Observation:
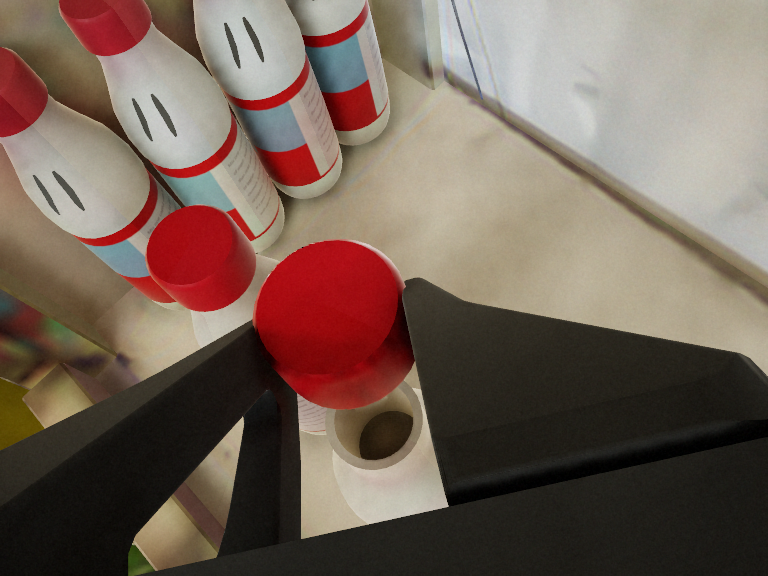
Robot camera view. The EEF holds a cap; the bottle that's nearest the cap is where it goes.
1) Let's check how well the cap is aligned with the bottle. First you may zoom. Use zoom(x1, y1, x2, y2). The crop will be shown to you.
zoom(230, 230, 530, 530)
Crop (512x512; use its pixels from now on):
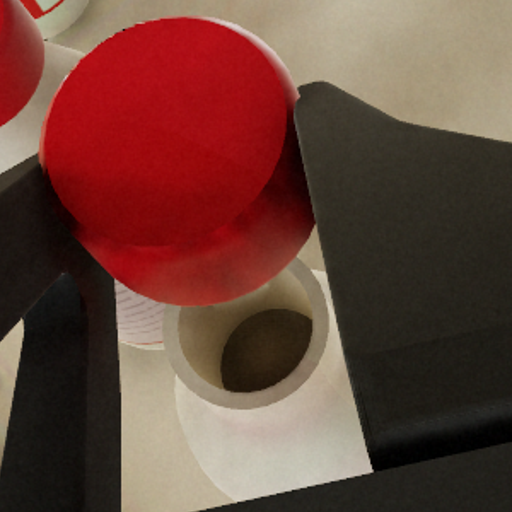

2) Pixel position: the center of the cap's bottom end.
(201, 184)

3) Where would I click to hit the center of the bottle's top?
(245, 322)

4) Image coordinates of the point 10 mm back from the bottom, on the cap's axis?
(176, 145)

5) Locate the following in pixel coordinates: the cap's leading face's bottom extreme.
(197, 307)

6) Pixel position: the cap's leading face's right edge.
(326, 176)

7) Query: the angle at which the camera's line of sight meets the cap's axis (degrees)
25°

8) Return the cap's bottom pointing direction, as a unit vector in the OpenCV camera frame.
[0.19, 0.42, 0.89]

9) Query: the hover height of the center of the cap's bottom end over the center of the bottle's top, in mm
34 mm

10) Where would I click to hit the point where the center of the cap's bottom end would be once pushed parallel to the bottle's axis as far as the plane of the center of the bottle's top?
(252, 269)

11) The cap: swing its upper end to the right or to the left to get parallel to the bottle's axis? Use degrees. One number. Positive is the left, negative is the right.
-2

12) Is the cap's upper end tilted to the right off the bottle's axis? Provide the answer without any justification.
no

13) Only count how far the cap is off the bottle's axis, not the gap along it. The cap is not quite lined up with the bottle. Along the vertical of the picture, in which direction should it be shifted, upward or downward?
Downward

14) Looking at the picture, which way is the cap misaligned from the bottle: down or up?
Up

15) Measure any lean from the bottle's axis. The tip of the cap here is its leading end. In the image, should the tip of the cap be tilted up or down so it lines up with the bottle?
up
